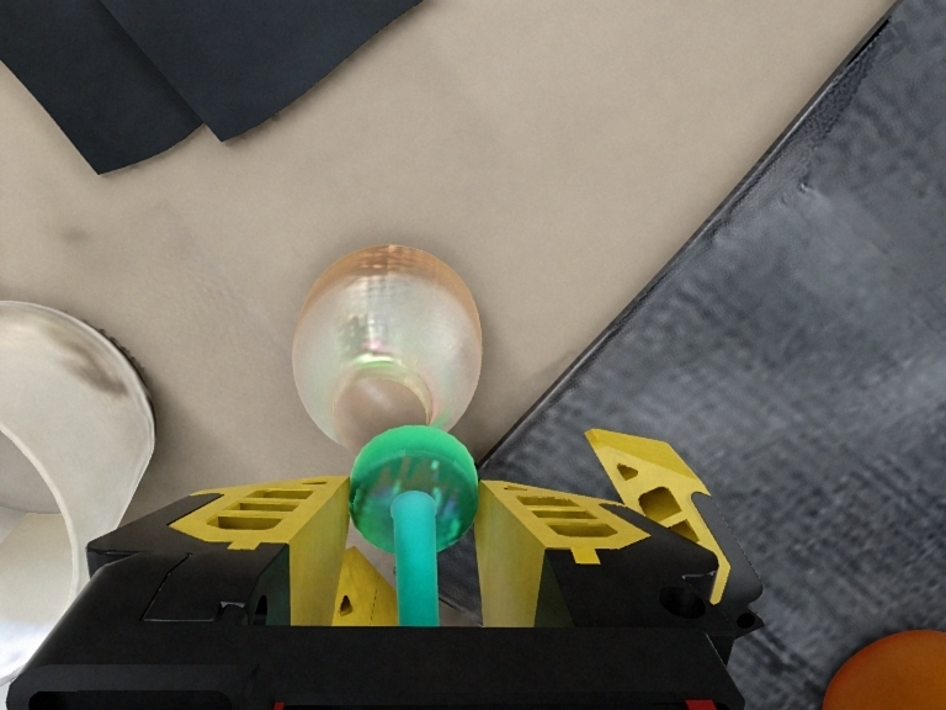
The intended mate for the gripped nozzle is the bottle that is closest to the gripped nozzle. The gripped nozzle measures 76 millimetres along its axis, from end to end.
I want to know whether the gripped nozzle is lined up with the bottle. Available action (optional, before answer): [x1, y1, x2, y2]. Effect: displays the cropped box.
[230, 360, 570, 700]
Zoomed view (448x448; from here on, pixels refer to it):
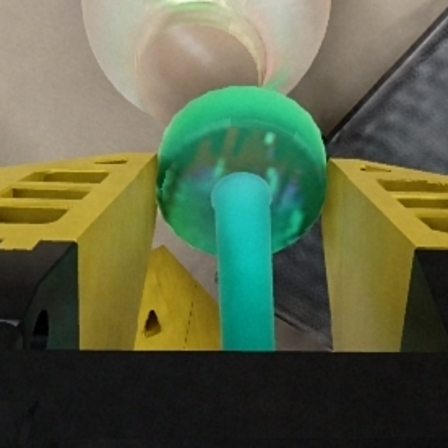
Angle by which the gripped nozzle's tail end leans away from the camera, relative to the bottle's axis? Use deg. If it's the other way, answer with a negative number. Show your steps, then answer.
Leading end at (242, 155)
30 mm back along its center line: (240, 263)
If it were straight, that would be at (244, 252)
The difference has a component of 11.8 px further from the camera
At about 5.27 px/mm, that's 11.8 / 5.27 = 2.2 mm
Its tail end leans asin(2.2 / 30) = 4° that way, so its leading end points nearer to the camera
Answer: 4
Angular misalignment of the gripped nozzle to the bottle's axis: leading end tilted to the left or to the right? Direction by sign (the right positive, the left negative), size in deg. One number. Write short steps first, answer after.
Leading end at (242, 155)
30 mm back along its center line: (240, 263)
If it were straight, that would be at (244, 252)
The difference has a component of 3.0 px to the left
At about 6.28 px/mm, that's 3.0 / 6.28 = 0.5 mm
Its tail end leans asin(0.5 / 30) = 1° that way, so its leading end points to the right
Answer: 1
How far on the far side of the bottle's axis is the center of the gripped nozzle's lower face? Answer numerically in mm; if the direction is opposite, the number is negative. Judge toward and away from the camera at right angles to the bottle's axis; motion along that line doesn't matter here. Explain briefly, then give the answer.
Leading end at (242, 155), bottle at (198, 81)
Gap along the axis ≈ 8.6 mm
Pushed straight on, it lands at (242, 134)
Its miss has a component of 51.8 px further from the camera
Scale that way ≈ 4.46 px/mm
Offset = 51.8 / 4.46 = 11.6 mm
Answer: 11.6
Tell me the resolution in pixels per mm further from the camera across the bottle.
4.6
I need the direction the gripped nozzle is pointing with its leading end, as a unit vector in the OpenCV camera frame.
[-0.08, -0.39, 0.92]
